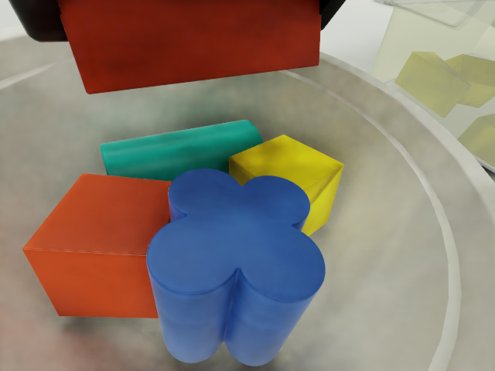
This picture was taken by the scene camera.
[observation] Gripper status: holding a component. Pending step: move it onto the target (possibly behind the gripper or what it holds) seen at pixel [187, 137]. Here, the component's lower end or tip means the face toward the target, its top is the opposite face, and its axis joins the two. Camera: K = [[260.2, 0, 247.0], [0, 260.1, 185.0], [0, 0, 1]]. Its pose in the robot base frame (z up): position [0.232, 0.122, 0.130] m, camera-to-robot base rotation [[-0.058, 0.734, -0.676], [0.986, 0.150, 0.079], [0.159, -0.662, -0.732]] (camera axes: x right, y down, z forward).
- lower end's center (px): (204, 75)
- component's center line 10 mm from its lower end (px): (198, 35)
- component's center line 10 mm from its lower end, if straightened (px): (205, 37)
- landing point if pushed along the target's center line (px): (201, 151)
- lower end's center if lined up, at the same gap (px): (187, 61)
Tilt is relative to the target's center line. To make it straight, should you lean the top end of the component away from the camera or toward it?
toward
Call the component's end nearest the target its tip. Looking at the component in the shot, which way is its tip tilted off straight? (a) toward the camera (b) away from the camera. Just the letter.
a
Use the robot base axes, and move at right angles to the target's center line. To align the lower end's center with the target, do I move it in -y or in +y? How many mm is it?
6.3 mm -y
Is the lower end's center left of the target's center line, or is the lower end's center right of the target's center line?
right
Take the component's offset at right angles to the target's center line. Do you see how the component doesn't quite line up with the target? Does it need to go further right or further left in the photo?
It needs to go further left.
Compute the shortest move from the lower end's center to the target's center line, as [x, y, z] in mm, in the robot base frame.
[-6.5, -6.3, 0.0]
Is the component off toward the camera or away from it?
toward
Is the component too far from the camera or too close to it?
Too close to the camera, by 7.6 mm.
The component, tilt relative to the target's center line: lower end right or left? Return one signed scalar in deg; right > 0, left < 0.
10
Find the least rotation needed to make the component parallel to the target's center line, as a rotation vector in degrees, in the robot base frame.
[-14, 20, 0]
